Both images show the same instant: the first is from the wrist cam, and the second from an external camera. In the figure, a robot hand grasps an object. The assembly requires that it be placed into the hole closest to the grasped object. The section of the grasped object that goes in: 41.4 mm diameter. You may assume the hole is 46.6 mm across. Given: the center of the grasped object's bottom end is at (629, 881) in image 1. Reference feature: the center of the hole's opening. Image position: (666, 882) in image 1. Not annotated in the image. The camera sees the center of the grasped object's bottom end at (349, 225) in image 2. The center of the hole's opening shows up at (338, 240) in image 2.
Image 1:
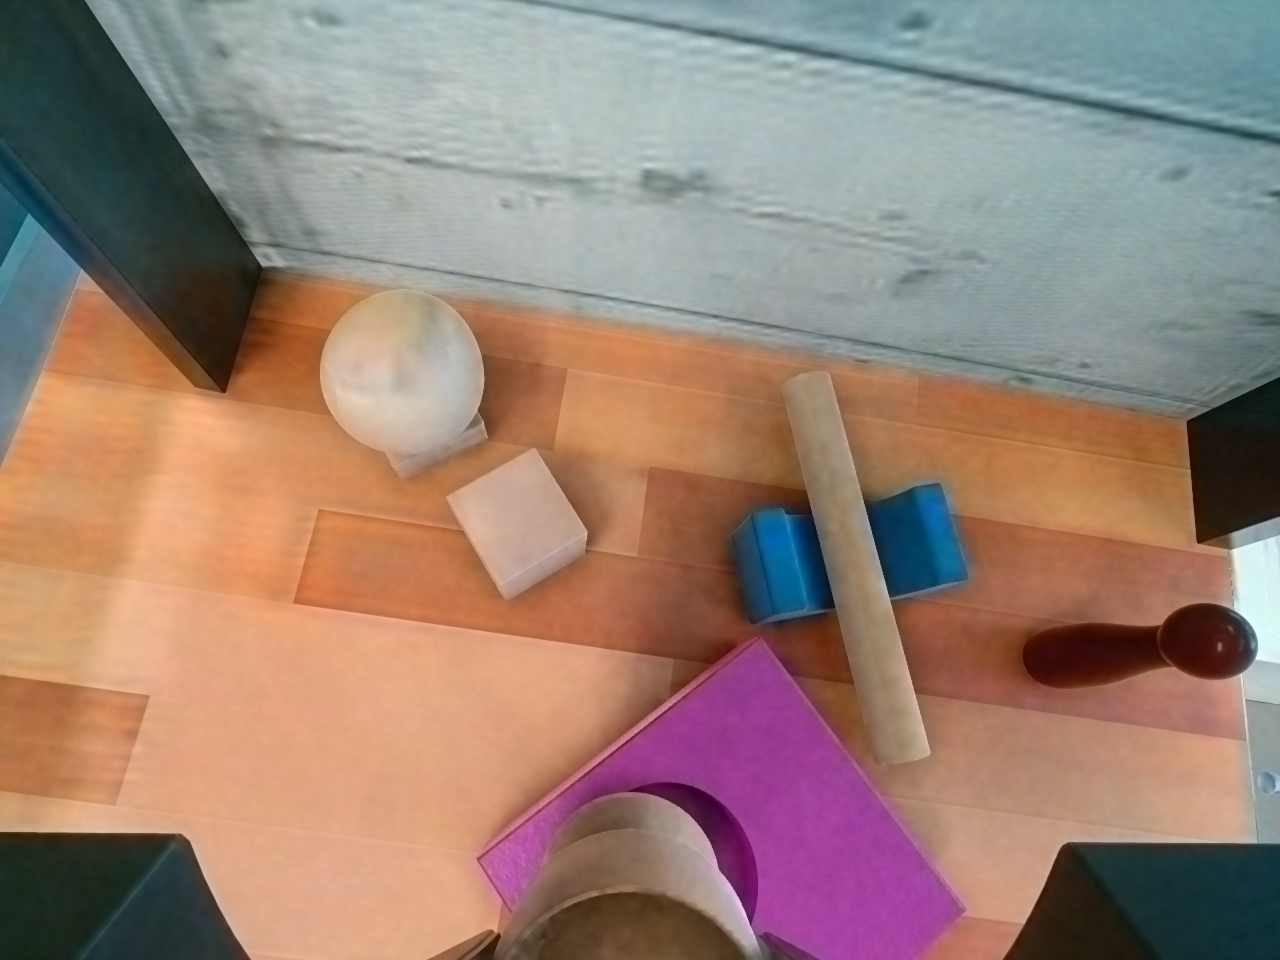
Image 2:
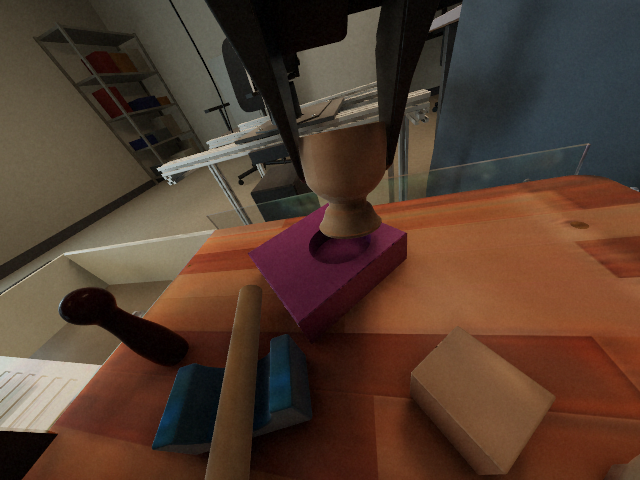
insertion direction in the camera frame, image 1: [-0.09, 0.29, 0.95]
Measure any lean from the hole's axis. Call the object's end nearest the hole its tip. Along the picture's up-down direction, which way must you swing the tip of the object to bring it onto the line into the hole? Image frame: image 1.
Downward
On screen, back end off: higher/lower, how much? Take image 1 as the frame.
Lower, 12.3°
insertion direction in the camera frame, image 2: [0.26, 0.74, 0.62]
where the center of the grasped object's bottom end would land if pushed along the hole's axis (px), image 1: (625, 869)
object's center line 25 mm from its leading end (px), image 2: (346, 188)
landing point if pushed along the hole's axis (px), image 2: (353, 240)
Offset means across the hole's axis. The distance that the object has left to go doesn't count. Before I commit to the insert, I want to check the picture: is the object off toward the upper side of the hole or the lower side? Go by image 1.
It's off toward the upper side in the picture.
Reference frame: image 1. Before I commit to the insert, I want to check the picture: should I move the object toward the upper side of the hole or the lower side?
Move it toward the lower side in the picture.
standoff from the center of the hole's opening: 13.9 mm
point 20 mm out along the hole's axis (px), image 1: (677, 901)
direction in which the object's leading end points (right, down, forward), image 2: [0.17, 0.88, 0.45]
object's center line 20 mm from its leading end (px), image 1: (629, 923)
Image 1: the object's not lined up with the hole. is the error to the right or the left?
to the left
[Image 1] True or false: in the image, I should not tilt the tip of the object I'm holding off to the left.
False
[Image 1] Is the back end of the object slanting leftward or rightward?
It slants leftward.
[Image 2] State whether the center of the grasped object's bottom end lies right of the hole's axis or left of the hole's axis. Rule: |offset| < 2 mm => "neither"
right
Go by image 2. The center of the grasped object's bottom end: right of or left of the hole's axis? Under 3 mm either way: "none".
right
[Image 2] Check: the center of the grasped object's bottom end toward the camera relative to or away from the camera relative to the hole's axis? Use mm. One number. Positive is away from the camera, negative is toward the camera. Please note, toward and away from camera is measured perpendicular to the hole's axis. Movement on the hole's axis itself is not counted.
-3.6
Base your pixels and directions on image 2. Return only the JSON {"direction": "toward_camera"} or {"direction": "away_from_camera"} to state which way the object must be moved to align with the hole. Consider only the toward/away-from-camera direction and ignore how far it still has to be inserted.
{"direction": "away_from_camera"}
